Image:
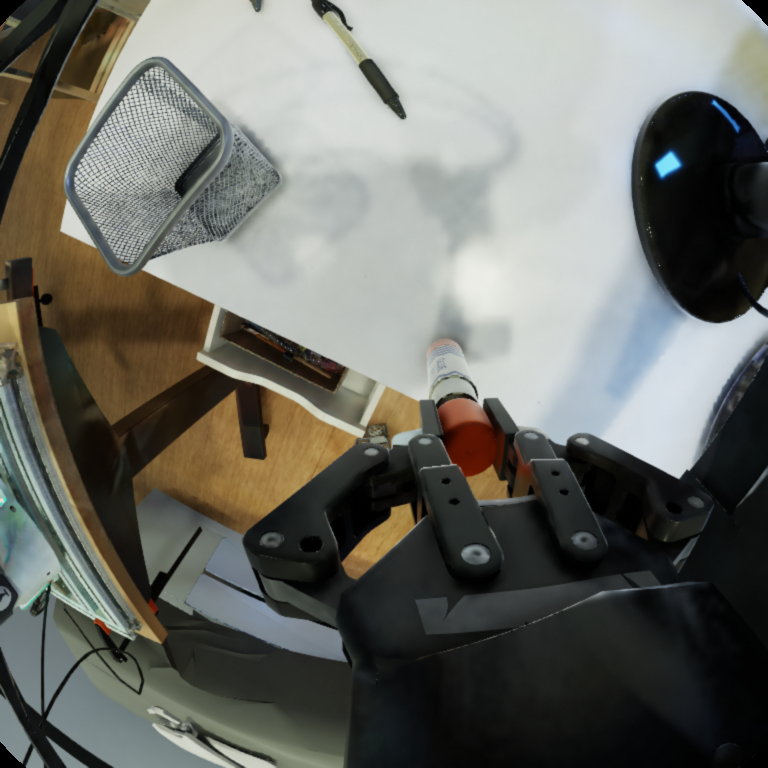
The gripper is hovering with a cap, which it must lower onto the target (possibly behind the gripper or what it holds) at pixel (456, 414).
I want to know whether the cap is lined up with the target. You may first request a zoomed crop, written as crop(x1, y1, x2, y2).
crop(410, 360, 510, 460)
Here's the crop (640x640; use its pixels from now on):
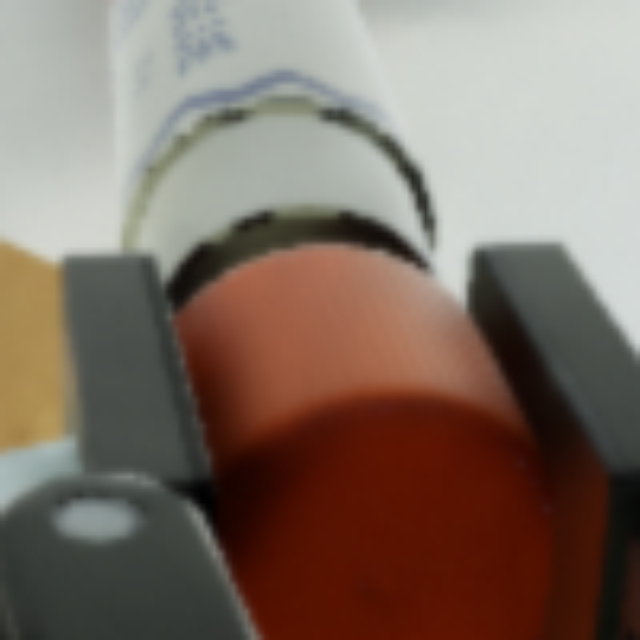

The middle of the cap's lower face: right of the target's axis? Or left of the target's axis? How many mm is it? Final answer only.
0.0 mm

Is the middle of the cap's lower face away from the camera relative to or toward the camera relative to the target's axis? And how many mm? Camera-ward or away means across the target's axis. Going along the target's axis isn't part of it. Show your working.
Leading end at (314, 415), target at (300, 348)
Gap along the axis ≈ 8.2 mm
Pushed straight on, it lands at (304, 365)
Its miss has a component of 17.8 px away from the camera
Scale that way ≈ 11.71 px/mm
Offset = 17.8 / 11.71 = 1.5 mm
Answer: Away, 1.5 mm

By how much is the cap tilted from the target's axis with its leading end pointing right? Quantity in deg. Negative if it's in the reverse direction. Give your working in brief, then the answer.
Leading end at (314, 415)
20 mm back along its center line: (364, 551)
If it were straight, that would be at (341, 557)
The difference has a component of 23.7 px right
At about 15.23 px/mm, that's 23.7 / 15.23 = 1.6 mm
Its back end leans asin(1.6 / 20) = 5° that way, so its leading end points left
Answer: -5

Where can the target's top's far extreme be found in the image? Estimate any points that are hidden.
(326, 480)
